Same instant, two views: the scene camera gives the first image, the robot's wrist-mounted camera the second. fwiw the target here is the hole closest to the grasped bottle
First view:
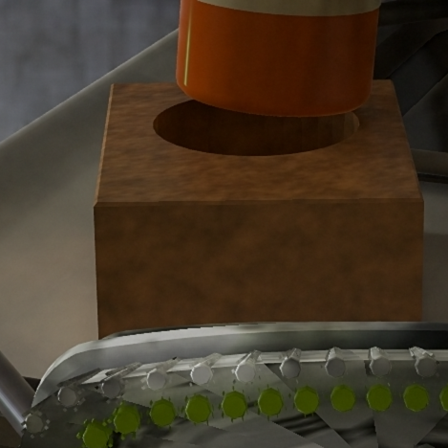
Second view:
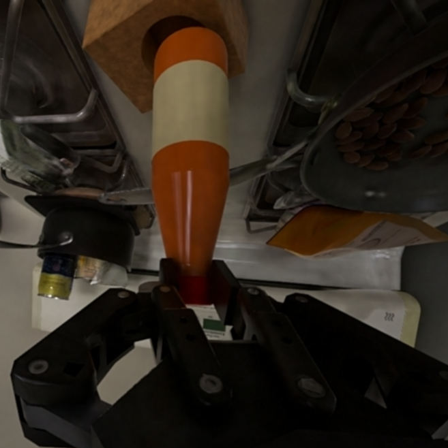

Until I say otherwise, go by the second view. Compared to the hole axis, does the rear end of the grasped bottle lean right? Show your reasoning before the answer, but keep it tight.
Leading end at (190, 59)
50 mm back along its center line: (189, 127)
If it were straight, that would be at (181, 125)
The difference has a component of 8.3 px right
At about 1.55 px/mm, that's 8.3 / 1.55 = 5.4 mm
Its rear end leans asin(5.4 / 50) = 6° that way, so its leading end points left
=> yes

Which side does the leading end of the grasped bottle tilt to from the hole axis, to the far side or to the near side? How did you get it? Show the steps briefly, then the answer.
If it were straight, the grasped bottle would be seen about 43° from end-on
It's seen about 45° from end-on
Its rear end leans 45 - 43 = 2° to the far side, so its leading end points to the near side
=> near side

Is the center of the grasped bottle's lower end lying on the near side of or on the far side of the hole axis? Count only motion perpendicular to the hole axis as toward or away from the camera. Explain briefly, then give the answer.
The second view: leading end at (190, 59), hole at (177, 54)
The first view: leading end at (272, 96), hole at (256, 122)
Let g be the gap along the axis, d the offset away from the second view's camera, and s the offset to the right in the second view
s ≈ 9.1 mm
In the second view it looks 1.7 mm out along the axis: 0.68 g + 0.74 d - 0.02 s = 1.7
In the first view it looks 6.3 mm out along the axis: 0.95 g - 0.17 d + 0.26 s = 6.3
Solving: g = 3.9 mm, d = -1.1 mm
=> near side
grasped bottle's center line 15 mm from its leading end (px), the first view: (277, 36)
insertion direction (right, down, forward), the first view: [0.01, 0.93, 0.37]
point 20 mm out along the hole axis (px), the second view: (173, 79)
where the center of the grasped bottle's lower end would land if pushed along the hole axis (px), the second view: (190, 53)
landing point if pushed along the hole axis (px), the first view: (272, 112)
